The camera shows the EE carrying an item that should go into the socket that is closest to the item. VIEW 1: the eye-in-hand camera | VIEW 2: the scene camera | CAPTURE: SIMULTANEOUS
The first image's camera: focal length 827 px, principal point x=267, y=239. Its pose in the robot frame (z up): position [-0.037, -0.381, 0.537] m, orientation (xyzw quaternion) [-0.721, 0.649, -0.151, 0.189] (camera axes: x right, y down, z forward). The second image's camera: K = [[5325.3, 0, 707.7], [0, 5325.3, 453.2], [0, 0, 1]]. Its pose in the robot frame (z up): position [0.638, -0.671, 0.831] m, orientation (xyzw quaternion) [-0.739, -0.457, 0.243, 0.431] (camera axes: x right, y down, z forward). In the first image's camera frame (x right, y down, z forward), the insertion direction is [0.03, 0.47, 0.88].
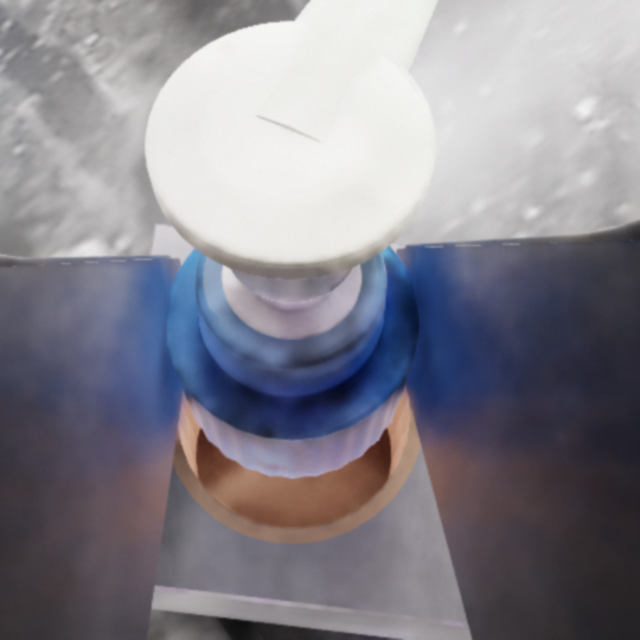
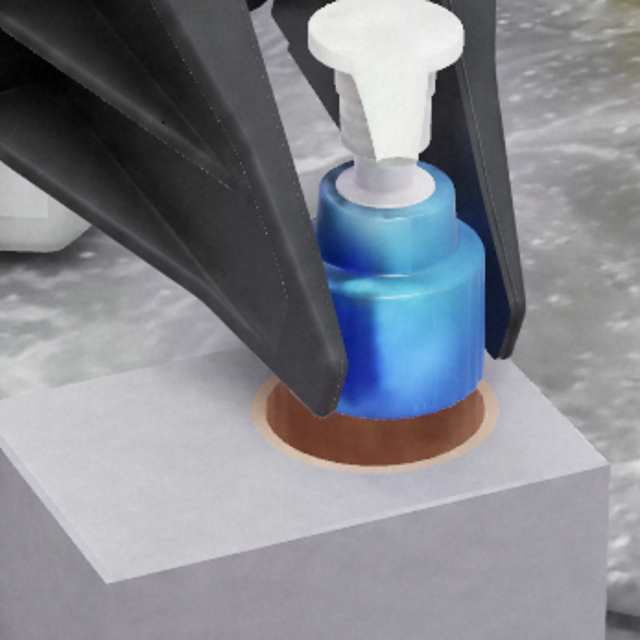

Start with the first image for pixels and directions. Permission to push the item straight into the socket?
No. Shift the item 3 mm to the near side. Then slide it straight in.

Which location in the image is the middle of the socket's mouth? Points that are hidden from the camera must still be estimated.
x=293, y=406

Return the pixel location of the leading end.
x=293, y=369

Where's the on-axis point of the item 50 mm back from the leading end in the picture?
x=291, y=177

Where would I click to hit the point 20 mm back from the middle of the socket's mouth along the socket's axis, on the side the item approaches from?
x=293, y=360

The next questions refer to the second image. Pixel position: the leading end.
x=384, y=371

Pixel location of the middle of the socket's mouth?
x=375, y=409

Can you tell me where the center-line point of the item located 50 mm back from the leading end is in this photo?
x=387, y=76

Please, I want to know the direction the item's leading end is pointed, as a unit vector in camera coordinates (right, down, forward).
[-0.04, 0.86, 0.51]

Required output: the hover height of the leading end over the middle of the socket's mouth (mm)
8 mm

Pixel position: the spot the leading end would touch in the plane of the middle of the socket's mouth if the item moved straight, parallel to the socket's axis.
x=384, y=417

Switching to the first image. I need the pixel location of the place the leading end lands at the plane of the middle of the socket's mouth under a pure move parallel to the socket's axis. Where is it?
x=293, y=387
